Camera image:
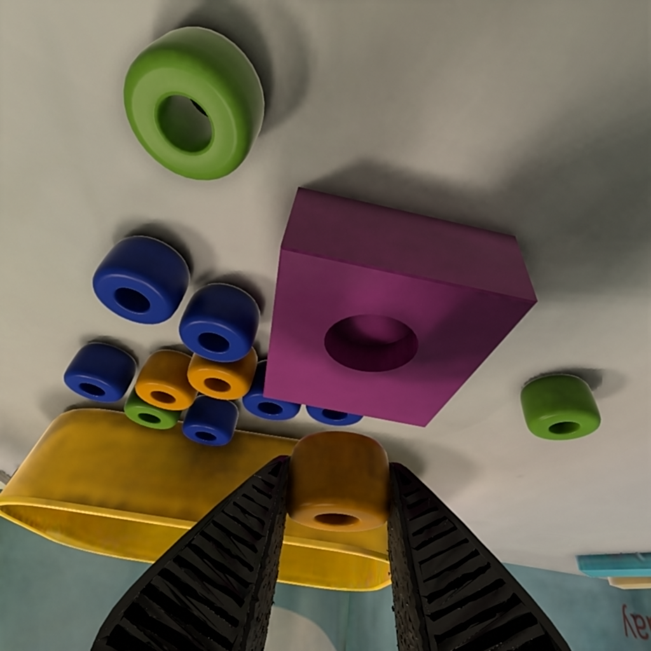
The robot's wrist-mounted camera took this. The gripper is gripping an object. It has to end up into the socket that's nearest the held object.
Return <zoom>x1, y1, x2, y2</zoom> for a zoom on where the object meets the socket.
<zoom>210, 230, 530, 550</zoom>
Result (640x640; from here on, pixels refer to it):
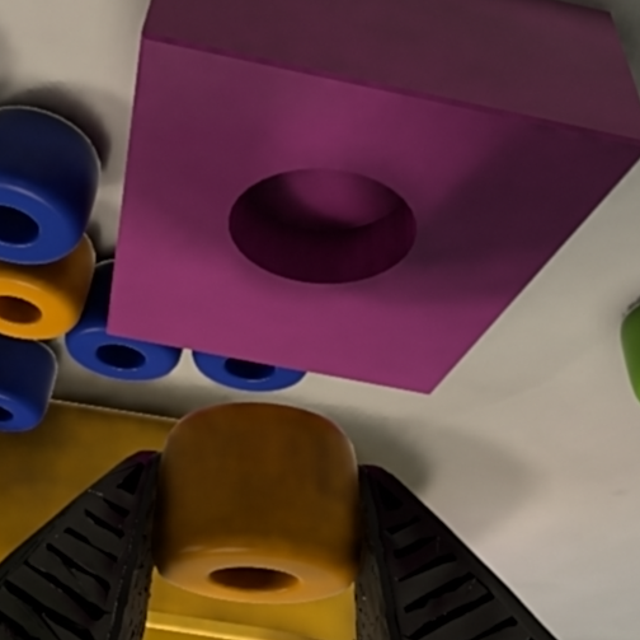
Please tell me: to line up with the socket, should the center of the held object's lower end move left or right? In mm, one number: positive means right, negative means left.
7.1
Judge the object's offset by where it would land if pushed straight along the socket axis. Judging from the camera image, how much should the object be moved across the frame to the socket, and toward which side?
7.1 mm toward the right
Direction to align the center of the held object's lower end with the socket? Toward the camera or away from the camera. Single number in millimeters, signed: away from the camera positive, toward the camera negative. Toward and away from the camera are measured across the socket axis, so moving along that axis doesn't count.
-13.6
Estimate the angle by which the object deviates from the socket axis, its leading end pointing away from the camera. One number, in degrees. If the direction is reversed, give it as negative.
0
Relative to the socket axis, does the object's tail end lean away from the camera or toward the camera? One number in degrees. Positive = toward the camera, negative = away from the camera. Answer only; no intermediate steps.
0
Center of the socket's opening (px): (320,231)
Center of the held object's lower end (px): (259,437)
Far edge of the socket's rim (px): (315,283)
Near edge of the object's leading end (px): (260,396)
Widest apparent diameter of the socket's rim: 188 px
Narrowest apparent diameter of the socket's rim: 115 px
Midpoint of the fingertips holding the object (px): (258,467)
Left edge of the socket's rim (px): (228,224)
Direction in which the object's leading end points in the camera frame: [0.06, -0.75, 0.65]
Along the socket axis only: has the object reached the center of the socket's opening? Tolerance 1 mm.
No
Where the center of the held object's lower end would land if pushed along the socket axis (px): (274,277)
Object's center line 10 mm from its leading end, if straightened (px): (253,508)
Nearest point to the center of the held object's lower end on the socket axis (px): (313,401)
